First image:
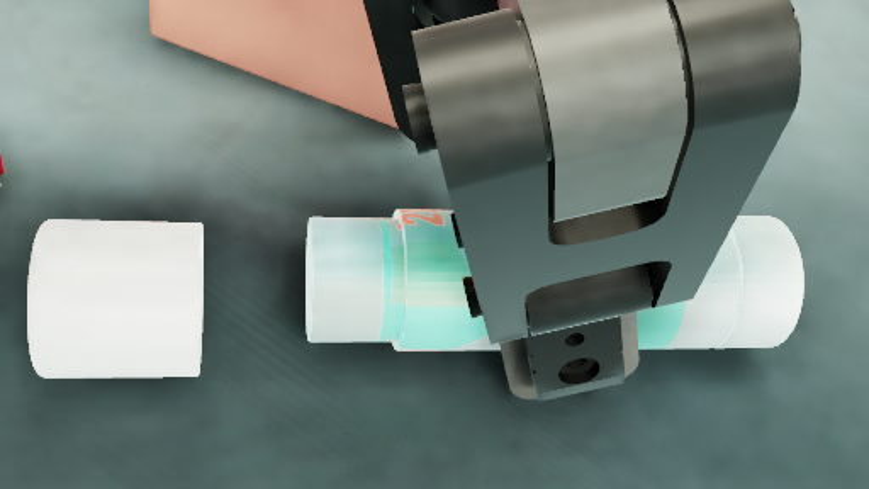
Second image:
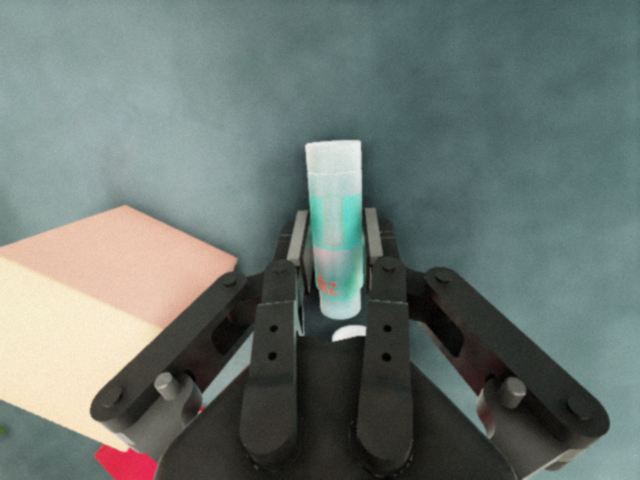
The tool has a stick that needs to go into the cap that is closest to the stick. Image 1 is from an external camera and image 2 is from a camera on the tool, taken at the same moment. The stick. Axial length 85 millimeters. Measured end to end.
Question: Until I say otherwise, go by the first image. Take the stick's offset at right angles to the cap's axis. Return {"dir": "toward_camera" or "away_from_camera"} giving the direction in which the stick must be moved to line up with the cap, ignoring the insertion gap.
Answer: {"dir": "toward_camera"}

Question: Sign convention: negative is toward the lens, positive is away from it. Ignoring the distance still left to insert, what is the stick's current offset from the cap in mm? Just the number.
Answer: 6.0

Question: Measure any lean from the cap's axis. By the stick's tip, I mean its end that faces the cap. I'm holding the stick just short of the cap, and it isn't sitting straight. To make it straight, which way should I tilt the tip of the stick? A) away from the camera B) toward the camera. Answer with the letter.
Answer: B

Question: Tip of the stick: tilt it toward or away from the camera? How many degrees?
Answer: Toward, 2°

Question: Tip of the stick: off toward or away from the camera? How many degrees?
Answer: Away, 2°

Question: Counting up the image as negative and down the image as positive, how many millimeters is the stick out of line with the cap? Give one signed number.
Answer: -3.5 mm
